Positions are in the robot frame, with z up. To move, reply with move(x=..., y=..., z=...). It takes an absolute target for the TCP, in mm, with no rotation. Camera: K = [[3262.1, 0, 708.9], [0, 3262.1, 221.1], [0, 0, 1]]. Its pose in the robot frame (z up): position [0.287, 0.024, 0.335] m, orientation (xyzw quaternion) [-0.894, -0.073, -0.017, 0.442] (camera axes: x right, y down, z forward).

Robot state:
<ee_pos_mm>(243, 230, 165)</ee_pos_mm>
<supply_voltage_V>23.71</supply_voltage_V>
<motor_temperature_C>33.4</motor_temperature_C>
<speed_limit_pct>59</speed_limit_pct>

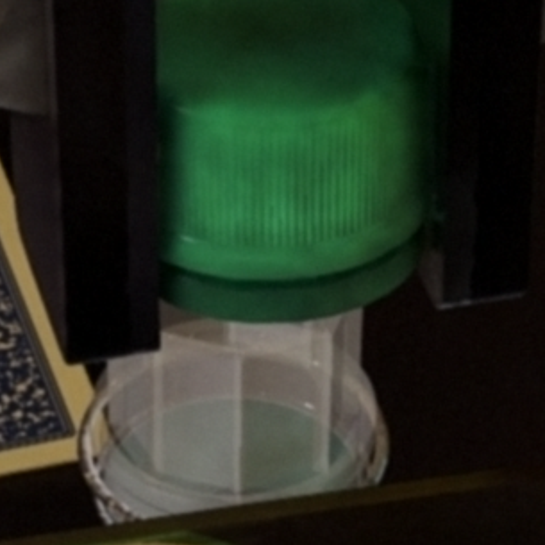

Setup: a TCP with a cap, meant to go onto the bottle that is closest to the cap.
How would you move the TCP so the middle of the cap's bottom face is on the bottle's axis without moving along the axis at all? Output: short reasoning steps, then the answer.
Now at (243, 230, 165)
Move by (-3, 0, 0)
x: 243 - 3 = 240
y: 230 + 0 = 230
z: 165 + 0 = 165
=> move(x=240, y=230, z=165)
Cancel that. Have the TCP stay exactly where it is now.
move(x=243, y=230, z=165)
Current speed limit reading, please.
59%
